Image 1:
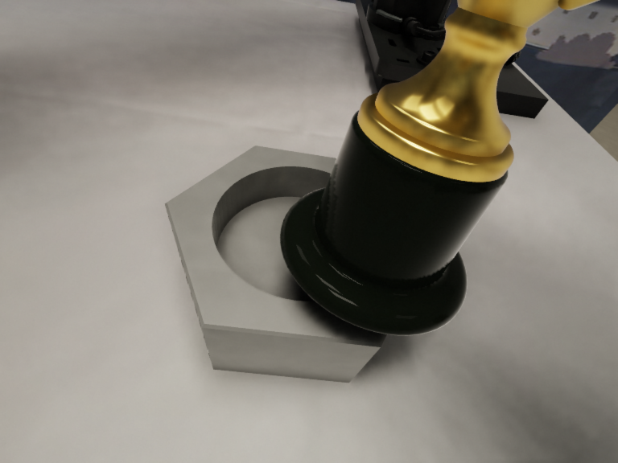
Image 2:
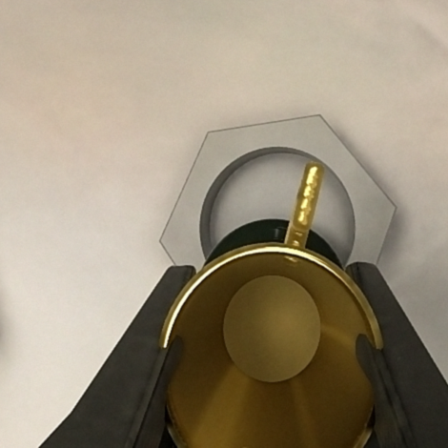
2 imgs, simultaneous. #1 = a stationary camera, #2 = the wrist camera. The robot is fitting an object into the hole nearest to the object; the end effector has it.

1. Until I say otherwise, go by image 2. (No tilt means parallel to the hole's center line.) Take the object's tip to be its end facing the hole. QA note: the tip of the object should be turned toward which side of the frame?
Right

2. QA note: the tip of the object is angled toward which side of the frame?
Left

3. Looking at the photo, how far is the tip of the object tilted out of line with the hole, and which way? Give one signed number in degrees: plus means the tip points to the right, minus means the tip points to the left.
-7°

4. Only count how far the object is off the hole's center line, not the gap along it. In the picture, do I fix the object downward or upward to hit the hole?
Fix it upward in the picture.
